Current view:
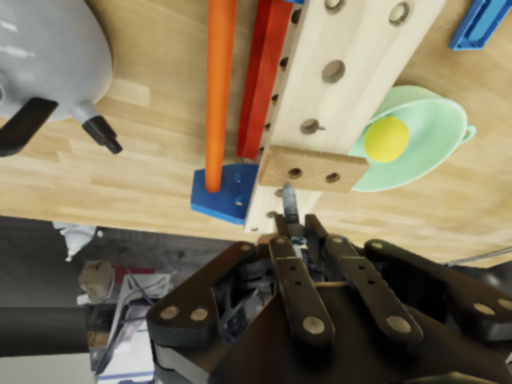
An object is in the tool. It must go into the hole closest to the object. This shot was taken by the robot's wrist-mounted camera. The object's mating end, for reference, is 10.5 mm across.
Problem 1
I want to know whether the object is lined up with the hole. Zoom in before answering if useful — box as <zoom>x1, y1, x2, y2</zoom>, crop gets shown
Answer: <zoom>240, 130, 340, 230</zoom>
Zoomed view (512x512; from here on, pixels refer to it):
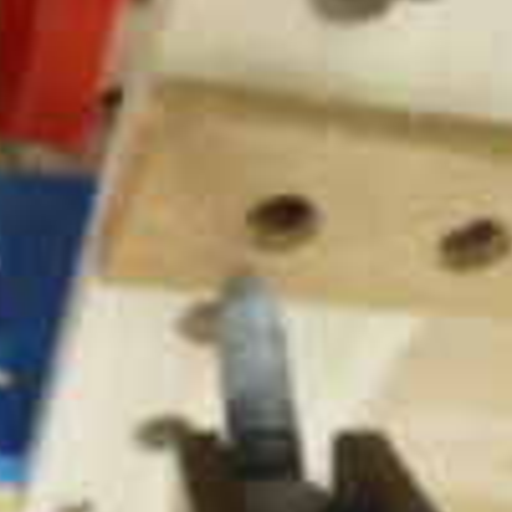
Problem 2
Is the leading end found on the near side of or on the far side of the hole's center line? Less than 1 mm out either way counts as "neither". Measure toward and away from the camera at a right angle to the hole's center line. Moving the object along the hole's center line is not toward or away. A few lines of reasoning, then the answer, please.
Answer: Leading end at (243, 283), hole at (280, 224)
Gap along the axis ≈ 7.6 mm
Pushed straight in, it lands at (236, 249)
Its miss has a component of 13.9 px to the far side
Scale that way ≈ 3.86 px/mm
Offset = 13.9 / 3.86 = 3.6 mm
Final answer: Far side
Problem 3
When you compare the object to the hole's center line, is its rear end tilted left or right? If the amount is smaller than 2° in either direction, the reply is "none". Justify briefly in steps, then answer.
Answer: Leading end at (243, 283)
30 mm back along its center line: (263, 438)
If it were straight, that would be at (275, 437)
The difference has a component of 11.7 px left
At about 6.73 px/mm, that's 11.7 / 6.73 = 1.7 mm
Its rear end leans asin(1.7 / 30) = 3° that way, so its leading end points right
Final answer: Left
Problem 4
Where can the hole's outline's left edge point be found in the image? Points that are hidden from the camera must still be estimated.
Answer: (240, 233)
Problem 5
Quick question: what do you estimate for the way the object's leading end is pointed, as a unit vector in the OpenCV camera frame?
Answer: [-0.01, -0.79, 0.62]
